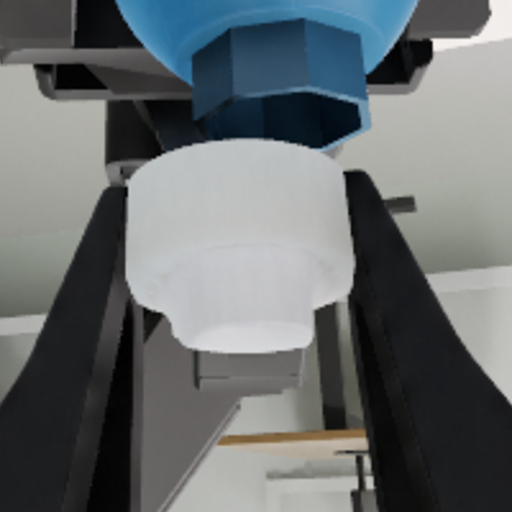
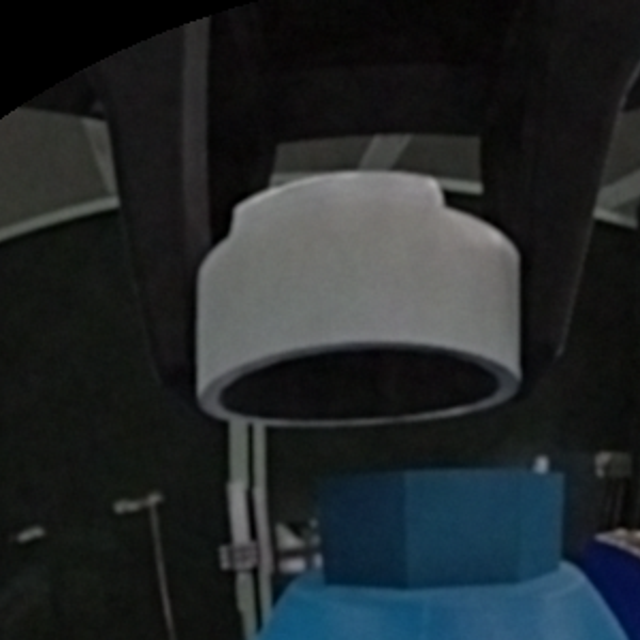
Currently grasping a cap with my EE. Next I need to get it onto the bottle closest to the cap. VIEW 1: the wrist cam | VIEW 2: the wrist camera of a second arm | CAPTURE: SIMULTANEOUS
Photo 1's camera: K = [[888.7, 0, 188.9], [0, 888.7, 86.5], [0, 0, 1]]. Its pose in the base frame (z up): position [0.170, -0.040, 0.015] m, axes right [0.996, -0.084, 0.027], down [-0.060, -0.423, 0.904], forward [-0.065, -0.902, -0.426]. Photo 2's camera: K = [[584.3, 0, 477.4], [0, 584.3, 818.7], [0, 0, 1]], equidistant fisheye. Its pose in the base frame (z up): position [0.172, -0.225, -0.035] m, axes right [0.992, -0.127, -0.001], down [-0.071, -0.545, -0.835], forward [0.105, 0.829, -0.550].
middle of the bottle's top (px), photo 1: [283, 125]
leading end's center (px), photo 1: [236, 190]
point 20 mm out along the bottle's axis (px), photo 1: [294, 260]
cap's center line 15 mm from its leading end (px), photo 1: [241, 292]
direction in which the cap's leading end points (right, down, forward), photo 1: [-0.02, -0.85, 0.52]
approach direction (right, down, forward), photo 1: [-0.03, -0.90, 0.43]
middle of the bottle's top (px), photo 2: [433, 472]
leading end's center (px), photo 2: [359, 393]
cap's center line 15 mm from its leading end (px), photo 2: [359, 268]
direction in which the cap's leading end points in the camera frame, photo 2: [0.01, 0.89, 0.46]
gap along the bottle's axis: 9 mm
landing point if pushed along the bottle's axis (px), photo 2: [361, 475]
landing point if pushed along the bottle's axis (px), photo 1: [233, 134]
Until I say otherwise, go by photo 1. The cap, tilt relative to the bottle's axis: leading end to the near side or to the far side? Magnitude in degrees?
6° to the far side
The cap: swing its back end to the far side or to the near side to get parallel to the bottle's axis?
far side
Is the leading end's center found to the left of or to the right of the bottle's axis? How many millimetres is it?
7 mm left
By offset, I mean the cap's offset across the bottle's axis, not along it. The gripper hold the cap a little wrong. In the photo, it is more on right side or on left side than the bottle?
Left side
